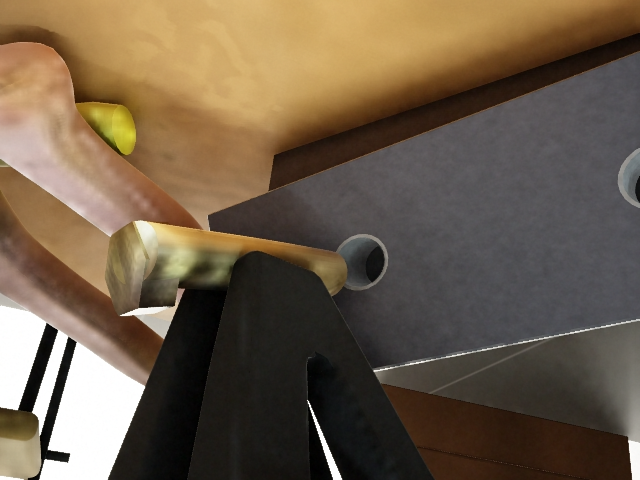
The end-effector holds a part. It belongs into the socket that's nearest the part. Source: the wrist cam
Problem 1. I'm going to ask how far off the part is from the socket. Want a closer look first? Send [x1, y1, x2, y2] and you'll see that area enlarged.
[190, 120, 480, 410]
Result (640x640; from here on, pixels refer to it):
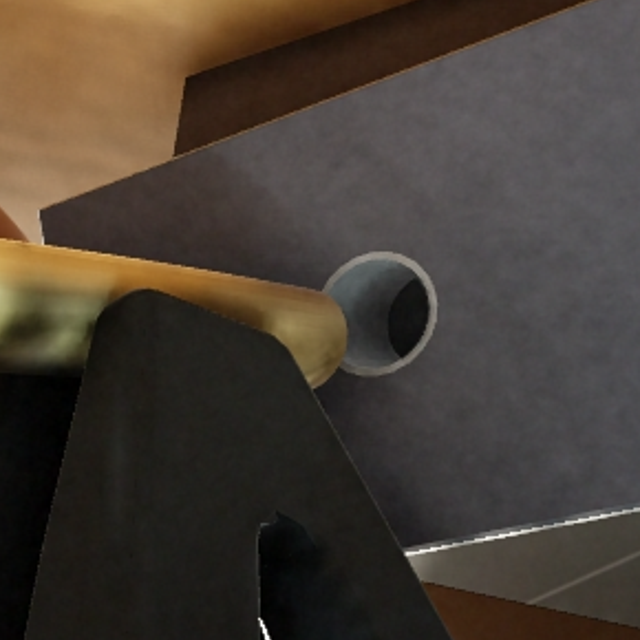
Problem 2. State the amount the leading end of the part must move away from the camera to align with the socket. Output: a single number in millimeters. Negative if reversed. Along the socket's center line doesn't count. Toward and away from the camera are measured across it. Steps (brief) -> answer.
Leading end at (308, 341), socket at (374, 313)
Gap along the axis ≈ 9.2 mm
Pushed straight in, it lands at (370, 345)
Its miss has a component of 1.8 px away from the camera
Scale that way ≈ 10.92 px/mm
Offset = 1.8 / 10.92 = 0.2 mm
Final answer: -0.2
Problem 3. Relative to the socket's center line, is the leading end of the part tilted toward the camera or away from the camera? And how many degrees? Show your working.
If it were straight, the part would be seen about 32° from end-on
It's seen about 37° from end-on
Its rear end leans 37 - 32 = 5° away from the camera, so its leading end points toward the camera
Final answer: toward, 5°
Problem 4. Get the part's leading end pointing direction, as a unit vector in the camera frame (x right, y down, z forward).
[0.60, 0.10, 0.79]
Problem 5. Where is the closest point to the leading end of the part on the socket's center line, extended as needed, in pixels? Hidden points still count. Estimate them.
(313, 307)
